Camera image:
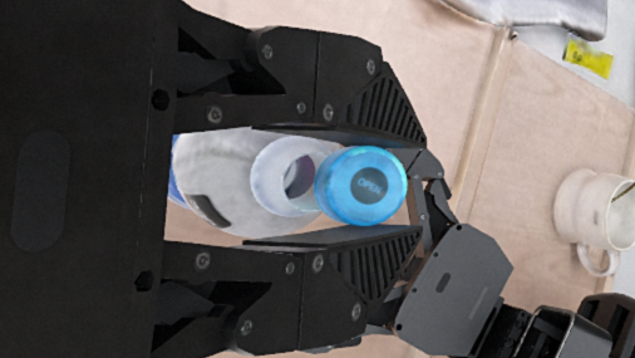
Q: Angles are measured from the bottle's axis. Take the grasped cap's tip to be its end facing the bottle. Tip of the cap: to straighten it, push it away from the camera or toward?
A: Toward

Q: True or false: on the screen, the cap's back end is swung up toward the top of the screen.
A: True

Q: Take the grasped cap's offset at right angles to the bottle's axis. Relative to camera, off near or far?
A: Far

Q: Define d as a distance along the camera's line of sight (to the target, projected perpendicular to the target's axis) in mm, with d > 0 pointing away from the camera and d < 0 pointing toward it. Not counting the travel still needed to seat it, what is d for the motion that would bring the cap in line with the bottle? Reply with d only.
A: -12.8
